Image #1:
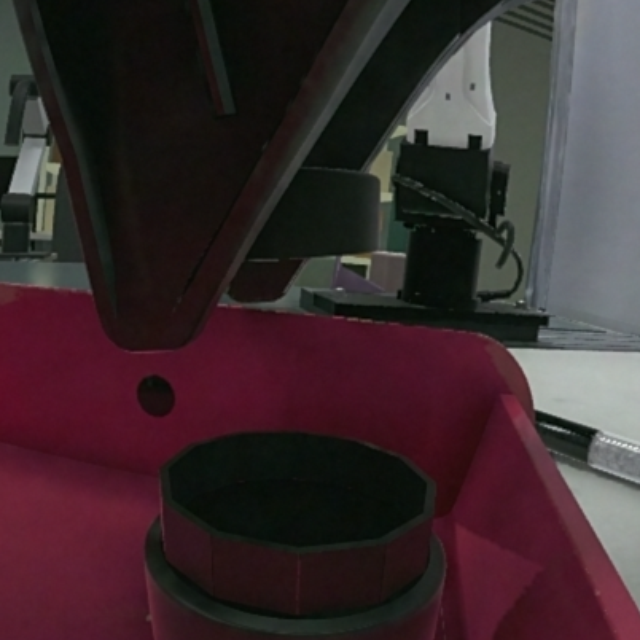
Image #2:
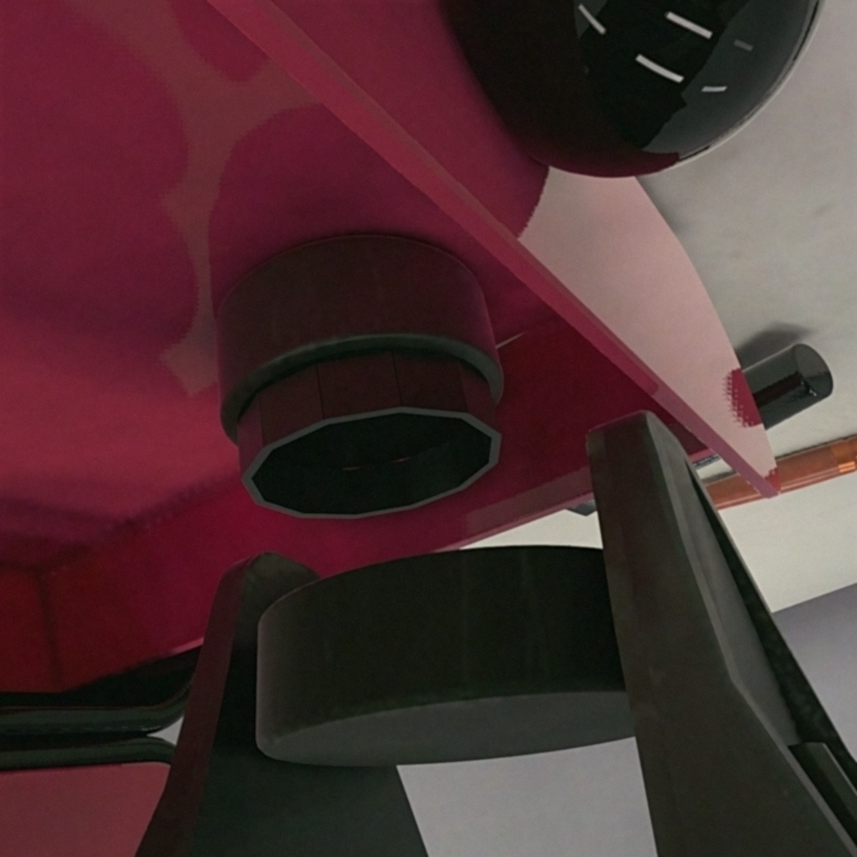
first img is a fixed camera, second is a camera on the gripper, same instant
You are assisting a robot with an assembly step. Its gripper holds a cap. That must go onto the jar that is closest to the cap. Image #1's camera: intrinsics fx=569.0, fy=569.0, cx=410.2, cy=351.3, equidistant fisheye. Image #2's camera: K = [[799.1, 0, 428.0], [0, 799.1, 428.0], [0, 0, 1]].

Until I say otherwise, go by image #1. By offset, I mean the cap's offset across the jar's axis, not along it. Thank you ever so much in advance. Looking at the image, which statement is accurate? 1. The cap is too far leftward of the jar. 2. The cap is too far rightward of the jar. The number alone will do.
1
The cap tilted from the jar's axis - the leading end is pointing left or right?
Right
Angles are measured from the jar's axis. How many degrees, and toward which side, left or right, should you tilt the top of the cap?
6 degrees, right
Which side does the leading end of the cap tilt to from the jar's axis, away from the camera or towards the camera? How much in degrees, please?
1 deg away
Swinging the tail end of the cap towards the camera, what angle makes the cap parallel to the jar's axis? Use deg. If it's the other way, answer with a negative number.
-1
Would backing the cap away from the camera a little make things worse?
Yes
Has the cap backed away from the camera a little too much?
Yes
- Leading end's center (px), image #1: x=244, y=252
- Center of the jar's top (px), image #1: x=298, y=477
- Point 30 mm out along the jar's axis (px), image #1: x=313, y=271
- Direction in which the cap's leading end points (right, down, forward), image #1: [-0.02, 0.97, 0.24]
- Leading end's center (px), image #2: x=470, y=615
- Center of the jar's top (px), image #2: x=375, y=470
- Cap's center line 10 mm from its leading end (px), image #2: x=480, y=706
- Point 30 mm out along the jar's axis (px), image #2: x=405, y=660
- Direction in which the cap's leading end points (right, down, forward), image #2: [-0.08, -0.87, 0.48]
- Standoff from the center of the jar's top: 30.7 mm
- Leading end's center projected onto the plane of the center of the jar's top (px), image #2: x=424, y=384
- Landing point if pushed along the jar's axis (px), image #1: x=234, y=419
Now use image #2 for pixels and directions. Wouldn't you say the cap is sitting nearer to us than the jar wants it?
Yes
